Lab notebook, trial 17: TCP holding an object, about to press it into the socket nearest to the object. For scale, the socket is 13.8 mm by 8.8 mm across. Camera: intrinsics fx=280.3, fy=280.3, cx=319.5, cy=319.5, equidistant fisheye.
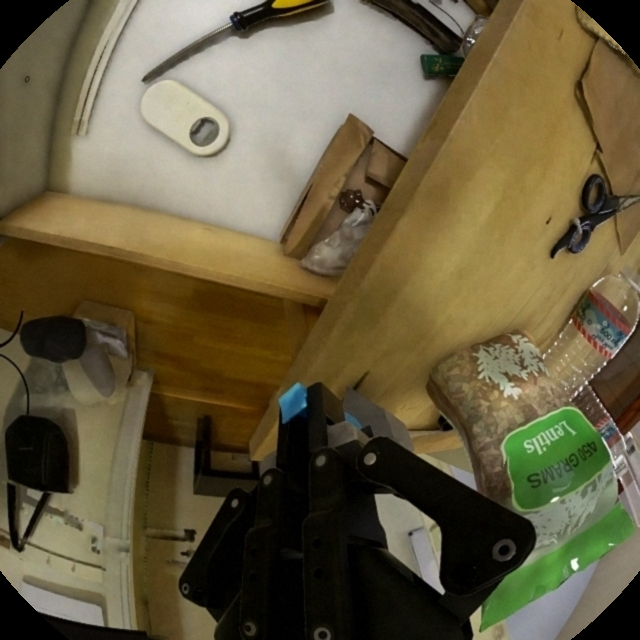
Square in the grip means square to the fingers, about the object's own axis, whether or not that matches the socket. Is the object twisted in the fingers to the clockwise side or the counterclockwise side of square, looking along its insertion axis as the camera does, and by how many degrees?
the counterclockwise side, 15 degrees

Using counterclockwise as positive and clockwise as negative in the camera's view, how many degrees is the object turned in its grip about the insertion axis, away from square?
+15°

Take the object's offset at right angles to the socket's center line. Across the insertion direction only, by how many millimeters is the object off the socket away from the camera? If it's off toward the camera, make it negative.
+3 mm

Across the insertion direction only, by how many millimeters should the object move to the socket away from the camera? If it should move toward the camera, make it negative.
-3 mm

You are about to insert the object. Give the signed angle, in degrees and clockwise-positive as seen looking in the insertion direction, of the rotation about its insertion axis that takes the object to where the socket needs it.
+14°
